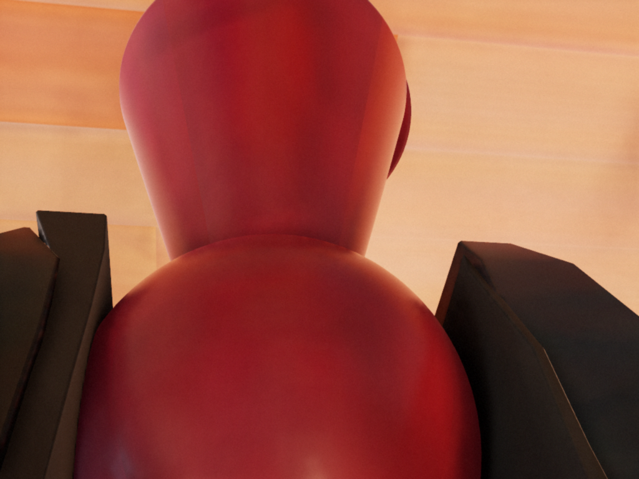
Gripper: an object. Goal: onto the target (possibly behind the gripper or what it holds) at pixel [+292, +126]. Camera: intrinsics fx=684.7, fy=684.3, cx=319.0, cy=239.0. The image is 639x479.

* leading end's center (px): (265,99)
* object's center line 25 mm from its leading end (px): (268,208)
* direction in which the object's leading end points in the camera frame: [-0.07, -0.64, 0.77]
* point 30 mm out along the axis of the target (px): (306,222)
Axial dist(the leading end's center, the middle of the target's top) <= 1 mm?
no
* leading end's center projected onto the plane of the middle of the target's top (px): (262,61)
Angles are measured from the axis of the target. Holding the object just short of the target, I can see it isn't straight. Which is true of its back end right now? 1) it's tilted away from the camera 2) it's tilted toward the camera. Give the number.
1
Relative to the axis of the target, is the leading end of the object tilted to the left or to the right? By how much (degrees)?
2° right
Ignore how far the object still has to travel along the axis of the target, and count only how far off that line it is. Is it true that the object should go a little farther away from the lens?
Yes
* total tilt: 6°
